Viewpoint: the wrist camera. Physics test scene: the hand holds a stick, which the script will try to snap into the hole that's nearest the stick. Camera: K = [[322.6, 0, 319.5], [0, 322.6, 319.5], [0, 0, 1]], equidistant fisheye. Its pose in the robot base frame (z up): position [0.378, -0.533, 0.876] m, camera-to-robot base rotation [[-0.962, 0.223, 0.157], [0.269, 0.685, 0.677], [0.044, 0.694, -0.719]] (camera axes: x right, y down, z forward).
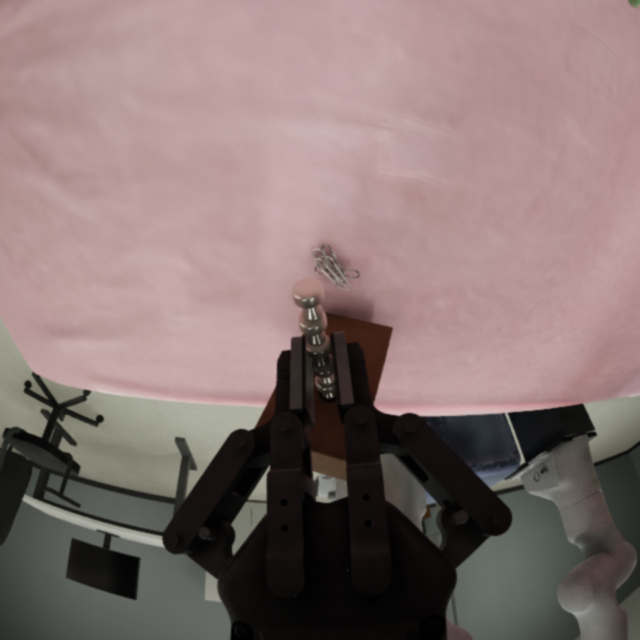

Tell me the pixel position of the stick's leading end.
(329, 393)
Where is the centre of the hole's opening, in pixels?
(330, 391)
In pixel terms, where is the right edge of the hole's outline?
(342, 392)
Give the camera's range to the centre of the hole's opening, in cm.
19.1 cm
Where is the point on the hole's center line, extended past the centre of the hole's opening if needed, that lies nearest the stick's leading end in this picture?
(330, 387)
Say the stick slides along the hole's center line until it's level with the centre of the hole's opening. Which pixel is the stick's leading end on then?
(329, 398)
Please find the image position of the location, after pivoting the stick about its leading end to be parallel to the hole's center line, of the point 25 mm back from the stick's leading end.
(330, 366)
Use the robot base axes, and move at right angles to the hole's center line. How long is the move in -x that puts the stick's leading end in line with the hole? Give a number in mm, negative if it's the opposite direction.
0.8
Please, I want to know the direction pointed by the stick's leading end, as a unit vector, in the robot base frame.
[0.13, 0.99, -0.09]
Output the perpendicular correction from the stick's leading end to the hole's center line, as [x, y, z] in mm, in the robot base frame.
[-0.8, 0.2, -4.3]
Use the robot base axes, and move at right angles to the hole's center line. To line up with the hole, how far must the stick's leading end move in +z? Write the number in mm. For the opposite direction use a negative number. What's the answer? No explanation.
-4.3
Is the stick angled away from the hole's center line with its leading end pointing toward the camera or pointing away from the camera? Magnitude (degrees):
6° away
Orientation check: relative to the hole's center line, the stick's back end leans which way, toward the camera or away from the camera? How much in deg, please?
6° toward
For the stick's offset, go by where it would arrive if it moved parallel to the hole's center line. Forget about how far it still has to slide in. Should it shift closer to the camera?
No
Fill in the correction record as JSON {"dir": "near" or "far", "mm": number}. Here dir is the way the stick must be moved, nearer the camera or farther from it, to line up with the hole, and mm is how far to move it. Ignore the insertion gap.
{"dir": "far", "mm": 4.4}
